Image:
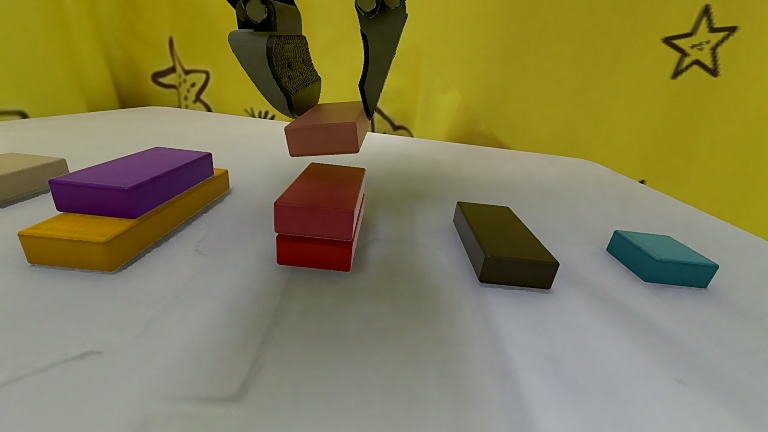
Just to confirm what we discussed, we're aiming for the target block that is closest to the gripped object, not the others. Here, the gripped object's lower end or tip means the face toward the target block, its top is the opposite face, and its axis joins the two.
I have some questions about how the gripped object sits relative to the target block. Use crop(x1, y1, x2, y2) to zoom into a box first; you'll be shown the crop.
crop(210, 70, 380, 240)
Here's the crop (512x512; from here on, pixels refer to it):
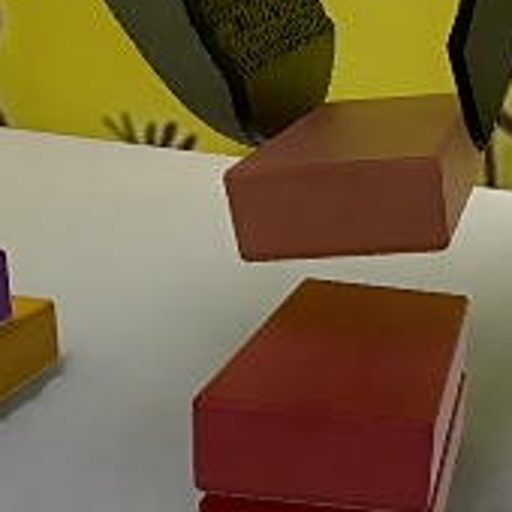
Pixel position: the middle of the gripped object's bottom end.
[381, 204]
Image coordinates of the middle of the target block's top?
[356, 336]
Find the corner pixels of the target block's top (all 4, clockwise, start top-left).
[301, 274], [471, 293], [436, 426], [184, 399]
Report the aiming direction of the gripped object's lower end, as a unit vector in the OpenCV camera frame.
[0.07, 0.88, 0.46]
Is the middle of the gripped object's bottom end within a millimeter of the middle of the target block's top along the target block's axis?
no
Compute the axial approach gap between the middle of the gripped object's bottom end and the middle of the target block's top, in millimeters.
15
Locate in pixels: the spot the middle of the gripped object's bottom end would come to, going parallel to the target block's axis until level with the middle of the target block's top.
[377, 292]
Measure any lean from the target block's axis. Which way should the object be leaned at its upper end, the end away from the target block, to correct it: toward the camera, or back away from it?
Back away from it
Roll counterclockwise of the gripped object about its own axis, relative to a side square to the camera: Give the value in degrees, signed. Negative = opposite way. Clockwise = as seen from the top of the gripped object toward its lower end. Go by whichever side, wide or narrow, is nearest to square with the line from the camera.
-12
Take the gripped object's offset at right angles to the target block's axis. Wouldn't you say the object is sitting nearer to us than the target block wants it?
No
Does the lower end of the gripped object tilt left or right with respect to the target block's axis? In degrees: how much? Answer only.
11° right
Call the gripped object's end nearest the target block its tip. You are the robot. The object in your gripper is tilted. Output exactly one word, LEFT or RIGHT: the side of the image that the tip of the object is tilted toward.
RIGHT
